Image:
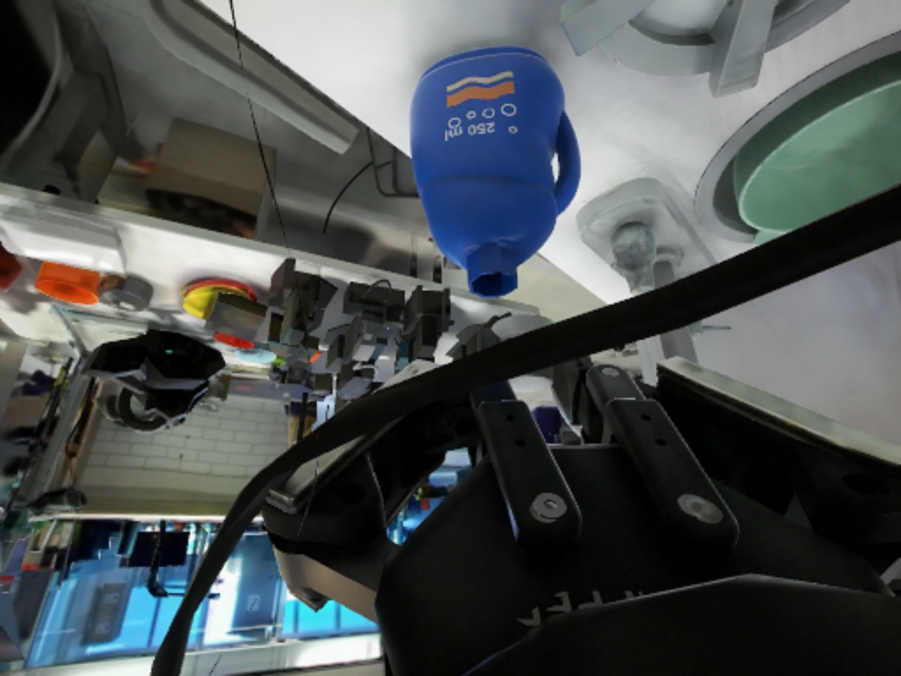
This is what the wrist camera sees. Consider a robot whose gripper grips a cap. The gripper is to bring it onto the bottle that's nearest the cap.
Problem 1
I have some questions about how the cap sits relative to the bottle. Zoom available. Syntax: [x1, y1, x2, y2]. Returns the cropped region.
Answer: [410, 230, 590, 410]
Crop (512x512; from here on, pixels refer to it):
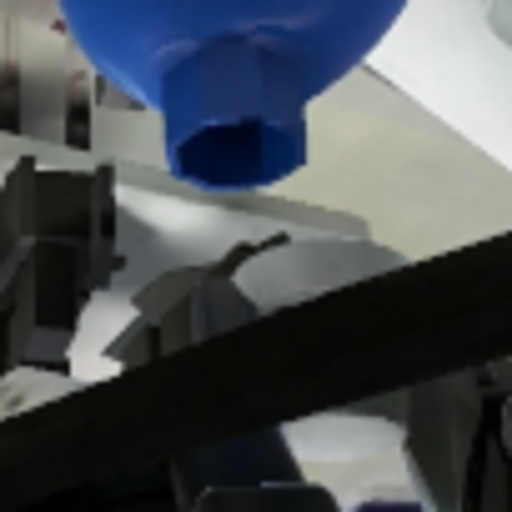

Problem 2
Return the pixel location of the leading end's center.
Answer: (323, 277)

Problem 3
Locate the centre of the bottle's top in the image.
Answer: (236, 155)

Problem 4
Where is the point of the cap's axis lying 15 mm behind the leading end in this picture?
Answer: (331, 379)

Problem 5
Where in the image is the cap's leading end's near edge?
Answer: (322, 235)

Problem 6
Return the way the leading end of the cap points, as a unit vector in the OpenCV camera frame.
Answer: [0.00, -0.91, 0.41]

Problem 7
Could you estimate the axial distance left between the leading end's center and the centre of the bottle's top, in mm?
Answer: 12.9

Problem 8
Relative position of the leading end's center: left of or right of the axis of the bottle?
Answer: right

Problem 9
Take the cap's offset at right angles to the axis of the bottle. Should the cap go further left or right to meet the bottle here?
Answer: left

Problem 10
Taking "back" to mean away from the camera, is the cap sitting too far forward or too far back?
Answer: too far back

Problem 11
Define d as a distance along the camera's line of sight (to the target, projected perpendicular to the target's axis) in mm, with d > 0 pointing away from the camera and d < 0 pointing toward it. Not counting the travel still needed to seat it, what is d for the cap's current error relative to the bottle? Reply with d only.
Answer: 13.0

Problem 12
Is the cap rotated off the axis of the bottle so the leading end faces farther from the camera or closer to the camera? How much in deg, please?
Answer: 0°
